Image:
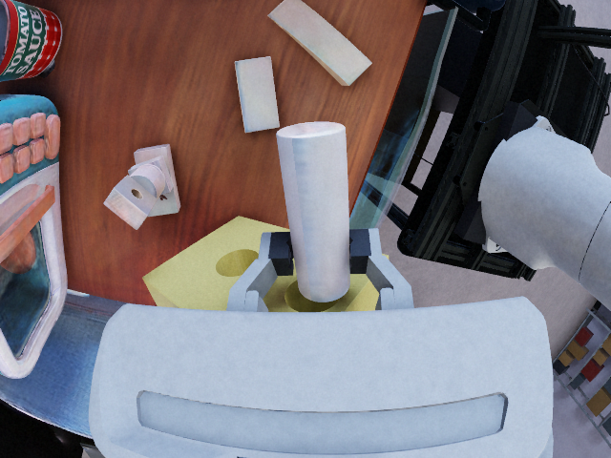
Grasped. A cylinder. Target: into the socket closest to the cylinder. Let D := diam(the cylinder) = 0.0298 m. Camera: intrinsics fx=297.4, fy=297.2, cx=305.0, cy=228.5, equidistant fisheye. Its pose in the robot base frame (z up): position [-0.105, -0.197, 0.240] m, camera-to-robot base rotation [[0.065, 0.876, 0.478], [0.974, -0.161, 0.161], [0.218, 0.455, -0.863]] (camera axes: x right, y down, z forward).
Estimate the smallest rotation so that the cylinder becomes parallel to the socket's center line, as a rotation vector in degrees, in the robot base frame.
[0, -3, 1]
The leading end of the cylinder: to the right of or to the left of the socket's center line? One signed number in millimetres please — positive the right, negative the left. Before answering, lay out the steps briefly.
Leading end at (324, 284), socket at (313, 292)
Gap along the axis ≈ 6.3 mm
Pushed straight in, it lands at (325, 292)
Its miss has a component of 12.0 px to the right
Scale that way ≈ 1.7 px/mm
Offset = 12.0 / 1.7 = 7.1 mm
So: 7.1
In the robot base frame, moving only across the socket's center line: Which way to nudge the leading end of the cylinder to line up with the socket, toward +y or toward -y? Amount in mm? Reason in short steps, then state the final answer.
Move to the right ≈ -7.1 mm, along [-0.07, 0.98, 0.16]
Move away from the viewer ≈ 1.0 mm, along [-0.01, 0.16, -0.99]
y: -7.1 × 0.98 + 1.0 × 0.16 = -6.8 mm
So: -y, 6.8 mm
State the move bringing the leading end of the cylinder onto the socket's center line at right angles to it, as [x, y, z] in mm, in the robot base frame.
[0.5, -6.8, -2.2]
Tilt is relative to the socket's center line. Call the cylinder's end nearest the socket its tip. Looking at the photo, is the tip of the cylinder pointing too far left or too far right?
It's pointing too far left.
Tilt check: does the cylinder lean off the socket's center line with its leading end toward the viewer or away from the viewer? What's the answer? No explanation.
Away
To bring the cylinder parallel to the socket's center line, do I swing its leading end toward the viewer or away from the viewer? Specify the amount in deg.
Toward, 2°
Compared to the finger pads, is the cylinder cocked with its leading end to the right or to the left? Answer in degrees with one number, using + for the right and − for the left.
1
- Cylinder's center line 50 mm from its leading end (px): (317, 207)
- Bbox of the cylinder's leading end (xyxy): [298, 267, 349, 302]
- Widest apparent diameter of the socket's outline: 57 px
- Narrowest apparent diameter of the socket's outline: 38 px
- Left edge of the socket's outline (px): (284, 296)
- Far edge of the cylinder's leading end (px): (321, 268)
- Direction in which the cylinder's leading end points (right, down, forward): [0.10, 0.85, 0.52]
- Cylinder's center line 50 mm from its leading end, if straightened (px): (314, 205)
